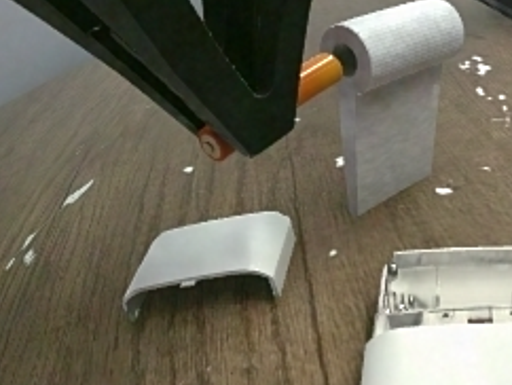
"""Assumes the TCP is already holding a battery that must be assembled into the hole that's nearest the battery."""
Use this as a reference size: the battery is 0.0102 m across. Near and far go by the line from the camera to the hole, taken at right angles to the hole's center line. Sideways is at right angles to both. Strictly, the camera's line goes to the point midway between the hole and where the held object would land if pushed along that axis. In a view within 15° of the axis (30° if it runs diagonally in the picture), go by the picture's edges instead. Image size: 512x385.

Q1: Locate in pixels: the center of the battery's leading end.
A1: [330, 67]
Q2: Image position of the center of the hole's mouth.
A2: [344, 60]
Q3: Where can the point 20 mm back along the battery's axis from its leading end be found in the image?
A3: [278, 99]
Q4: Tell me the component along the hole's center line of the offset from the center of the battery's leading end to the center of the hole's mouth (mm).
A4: 5.1
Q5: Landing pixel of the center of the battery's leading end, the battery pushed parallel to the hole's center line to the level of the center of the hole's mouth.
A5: [344, 62]
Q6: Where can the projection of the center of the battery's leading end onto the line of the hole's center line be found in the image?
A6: [330, 65]
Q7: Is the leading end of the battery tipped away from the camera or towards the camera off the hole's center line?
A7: away
